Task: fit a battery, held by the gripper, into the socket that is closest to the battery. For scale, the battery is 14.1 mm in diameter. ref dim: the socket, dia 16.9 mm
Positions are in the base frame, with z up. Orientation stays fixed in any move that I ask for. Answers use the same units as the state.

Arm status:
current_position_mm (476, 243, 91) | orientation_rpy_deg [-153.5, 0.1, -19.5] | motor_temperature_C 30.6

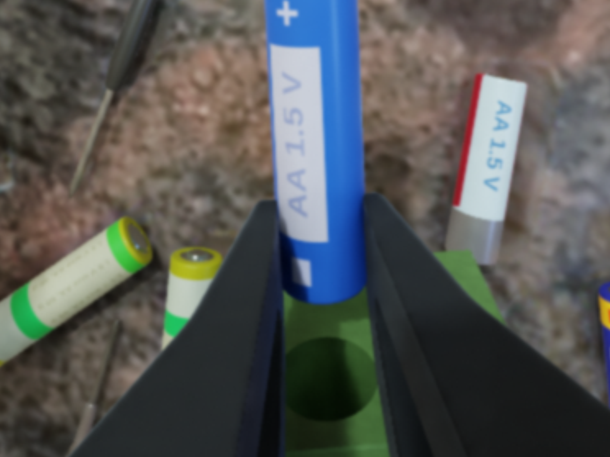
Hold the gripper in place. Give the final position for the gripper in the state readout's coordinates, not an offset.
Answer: (476, 243, 91)
